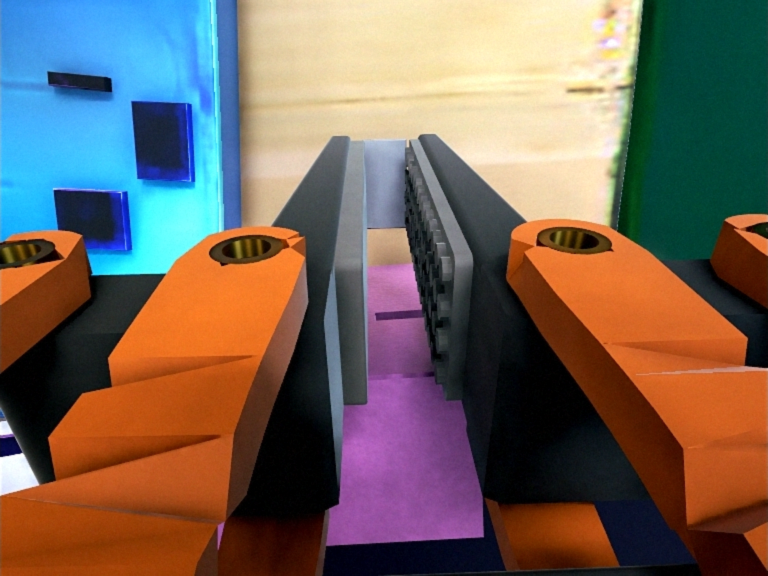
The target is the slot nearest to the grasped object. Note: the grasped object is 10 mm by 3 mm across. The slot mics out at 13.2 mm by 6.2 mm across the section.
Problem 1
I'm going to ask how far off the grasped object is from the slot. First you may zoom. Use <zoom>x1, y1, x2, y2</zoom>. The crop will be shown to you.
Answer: <zoom>240, 70, 540, 370</zoom>
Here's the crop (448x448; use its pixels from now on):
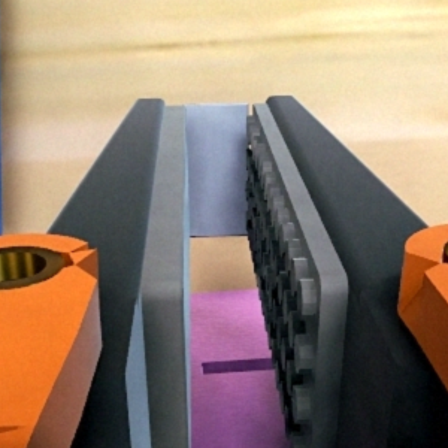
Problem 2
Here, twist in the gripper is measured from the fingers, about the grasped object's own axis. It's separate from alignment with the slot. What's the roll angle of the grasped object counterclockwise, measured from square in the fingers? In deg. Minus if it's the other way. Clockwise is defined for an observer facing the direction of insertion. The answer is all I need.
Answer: +1
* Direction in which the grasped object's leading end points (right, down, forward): [0.02, 0.97, 0.24]
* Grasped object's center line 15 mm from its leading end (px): (215, 138)
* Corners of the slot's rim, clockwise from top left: (201, 362), (283, 357), (286, 368), (200, 374)
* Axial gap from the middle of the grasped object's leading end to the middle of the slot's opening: 20.2 mm
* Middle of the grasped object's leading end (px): (217, 235)
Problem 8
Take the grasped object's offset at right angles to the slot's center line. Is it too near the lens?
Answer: No
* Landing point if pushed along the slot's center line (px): (226, 357)
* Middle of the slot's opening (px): (242, 365)
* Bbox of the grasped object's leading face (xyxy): [185, 233, 249, 237]
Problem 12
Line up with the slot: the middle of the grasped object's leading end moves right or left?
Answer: Right
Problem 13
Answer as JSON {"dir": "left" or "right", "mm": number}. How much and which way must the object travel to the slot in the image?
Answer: {"dir": "right", "mm": 2.6}
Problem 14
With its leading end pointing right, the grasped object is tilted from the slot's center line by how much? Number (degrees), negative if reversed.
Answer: -3
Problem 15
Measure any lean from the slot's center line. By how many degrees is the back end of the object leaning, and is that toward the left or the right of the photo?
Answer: 3°, toward the right.
